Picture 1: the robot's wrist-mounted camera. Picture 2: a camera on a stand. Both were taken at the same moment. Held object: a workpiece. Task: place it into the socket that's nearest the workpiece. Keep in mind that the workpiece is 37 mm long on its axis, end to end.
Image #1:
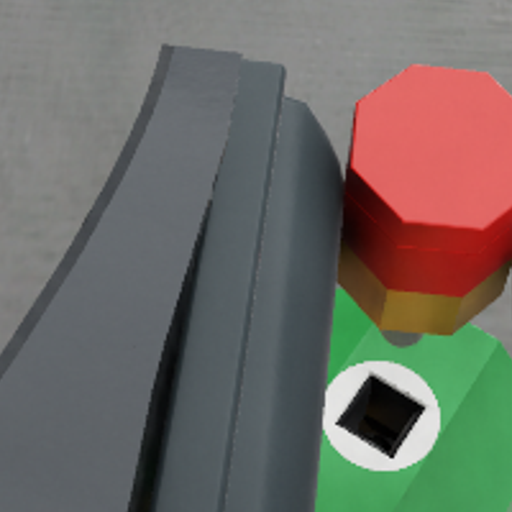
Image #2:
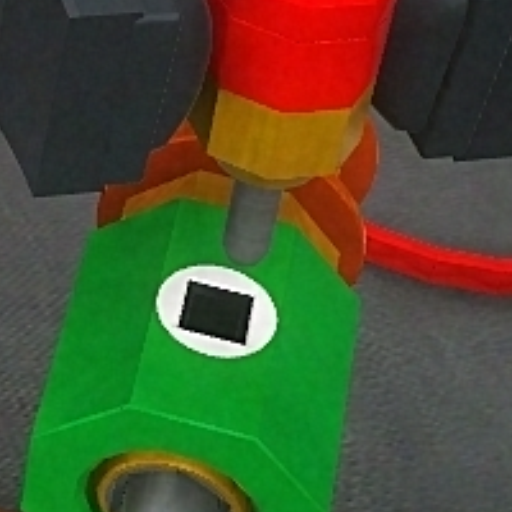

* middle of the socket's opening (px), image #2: (216, 310)
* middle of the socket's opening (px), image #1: (381, 414)
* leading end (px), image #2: (242, 257)
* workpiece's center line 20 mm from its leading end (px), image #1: (422, 240)
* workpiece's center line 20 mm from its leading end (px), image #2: (276, 103)
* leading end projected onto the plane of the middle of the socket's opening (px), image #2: (222, 331)
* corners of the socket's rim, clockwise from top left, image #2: (191, 280), (251, 296), (242, 341), (180, 325)
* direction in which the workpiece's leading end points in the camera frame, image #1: [-0.11, 0.63, 0.77]

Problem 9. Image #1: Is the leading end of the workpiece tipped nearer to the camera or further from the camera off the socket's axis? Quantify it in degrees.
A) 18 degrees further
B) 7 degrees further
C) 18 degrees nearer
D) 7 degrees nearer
B
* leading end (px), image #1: (400, 332)
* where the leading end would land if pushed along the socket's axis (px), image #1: (386, 391)
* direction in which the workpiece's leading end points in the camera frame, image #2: [-0.05, 0.82, 0.58]
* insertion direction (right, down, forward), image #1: [-0.14, 0.72, 0.68]

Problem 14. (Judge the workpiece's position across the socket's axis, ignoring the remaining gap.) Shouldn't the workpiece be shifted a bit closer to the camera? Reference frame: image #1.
Yes
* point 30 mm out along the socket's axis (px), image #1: (420, 254)

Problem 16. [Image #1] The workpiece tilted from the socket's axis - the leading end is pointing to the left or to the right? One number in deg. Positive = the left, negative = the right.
0
